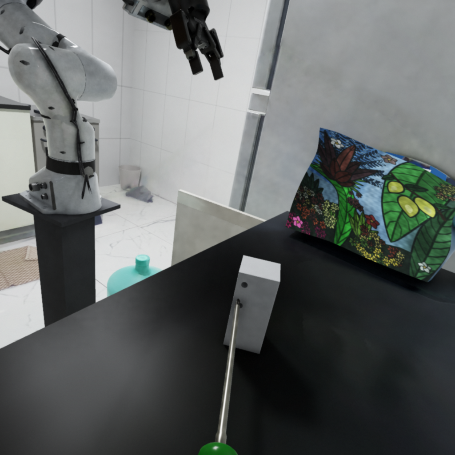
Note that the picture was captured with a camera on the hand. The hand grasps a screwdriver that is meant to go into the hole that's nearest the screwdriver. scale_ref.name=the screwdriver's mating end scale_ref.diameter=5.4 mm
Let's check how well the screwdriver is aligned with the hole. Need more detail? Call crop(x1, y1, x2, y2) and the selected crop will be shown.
crop(180, 240, 280, 340)
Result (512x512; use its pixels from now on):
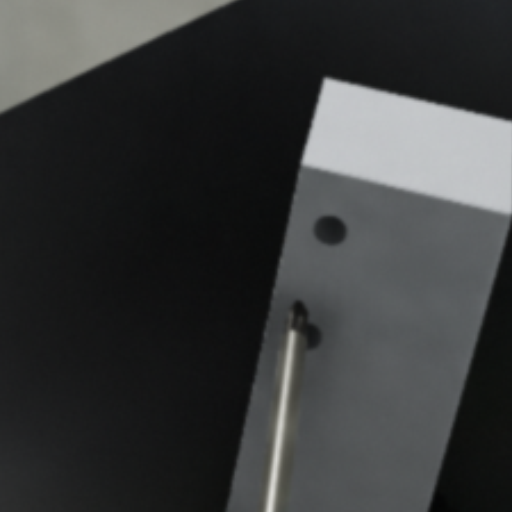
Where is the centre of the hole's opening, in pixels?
(305, 335)
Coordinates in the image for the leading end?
(298, 302)
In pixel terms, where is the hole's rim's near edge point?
(309, 322)
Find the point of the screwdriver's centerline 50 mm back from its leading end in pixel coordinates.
(276, 473)
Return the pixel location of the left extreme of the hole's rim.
(289, 331)
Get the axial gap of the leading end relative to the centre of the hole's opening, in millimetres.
1.0 mm
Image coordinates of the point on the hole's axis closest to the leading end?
(305, 339)
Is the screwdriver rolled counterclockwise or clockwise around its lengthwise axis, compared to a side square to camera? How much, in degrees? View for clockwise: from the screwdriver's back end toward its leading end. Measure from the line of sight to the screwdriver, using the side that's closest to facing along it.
clockwise, 10°
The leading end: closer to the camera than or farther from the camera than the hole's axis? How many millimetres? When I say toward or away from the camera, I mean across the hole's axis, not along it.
closer, 8.5 mm
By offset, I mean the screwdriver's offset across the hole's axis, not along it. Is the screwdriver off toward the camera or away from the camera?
toward the camera
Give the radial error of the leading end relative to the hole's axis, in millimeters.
9.0 mm
